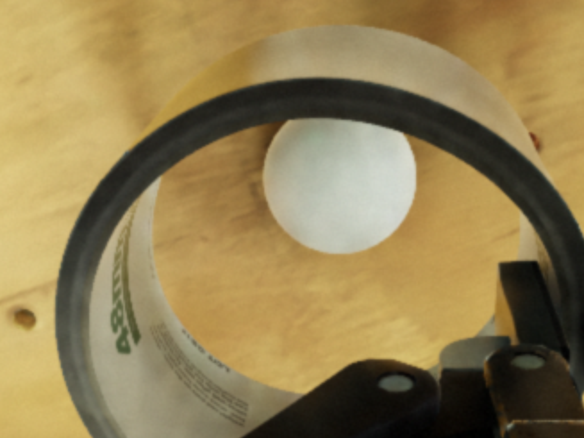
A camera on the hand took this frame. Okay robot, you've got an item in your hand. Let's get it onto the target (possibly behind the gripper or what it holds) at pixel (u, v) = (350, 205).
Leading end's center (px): [331, 235]
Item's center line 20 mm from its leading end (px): [325, 274]
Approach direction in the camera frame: [-0.16, -0.41, 0.90]
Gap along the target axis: 0.0294 m
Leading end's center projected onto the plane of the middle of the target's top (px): [315, 185]
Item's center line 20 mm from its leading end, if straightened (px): [344, 278]
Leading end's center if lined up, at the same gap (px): [370, 257]
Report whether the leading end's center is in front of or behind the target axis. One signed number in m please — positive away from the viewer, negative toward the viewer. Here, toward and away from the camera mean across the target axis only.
-0.0079
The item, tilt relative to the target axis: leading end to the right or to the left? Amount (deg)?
9° right
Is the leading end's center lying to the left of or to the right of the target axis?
Left
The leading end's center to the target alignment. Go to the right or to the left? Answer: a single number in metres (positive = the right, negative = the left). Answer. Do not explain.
0.0062
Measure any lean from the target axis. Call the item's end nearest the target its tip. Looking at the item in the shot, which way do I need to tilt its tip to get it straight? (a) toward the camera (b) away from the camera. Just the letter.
a
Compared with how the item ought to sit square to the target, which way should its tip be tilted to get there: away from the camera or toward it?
Toward it
